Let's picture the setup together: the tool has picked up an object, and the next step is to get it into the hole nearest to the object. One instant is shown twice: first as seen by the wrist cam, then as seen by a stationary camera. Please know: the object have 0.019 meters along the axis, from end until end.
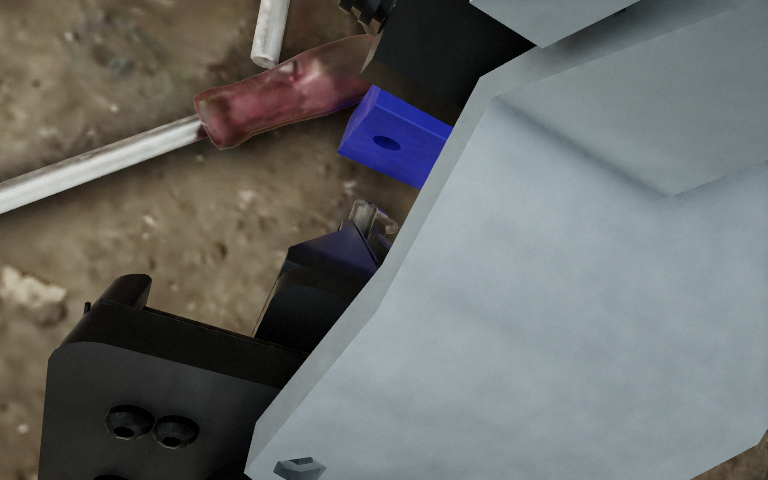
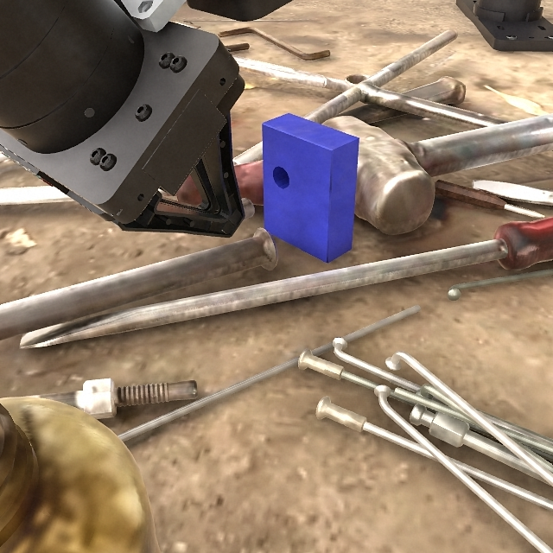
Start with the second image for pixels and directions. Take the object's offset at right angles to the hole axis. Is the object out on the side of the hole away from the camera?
Yes
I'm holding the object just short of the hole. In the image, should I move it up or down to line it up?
up
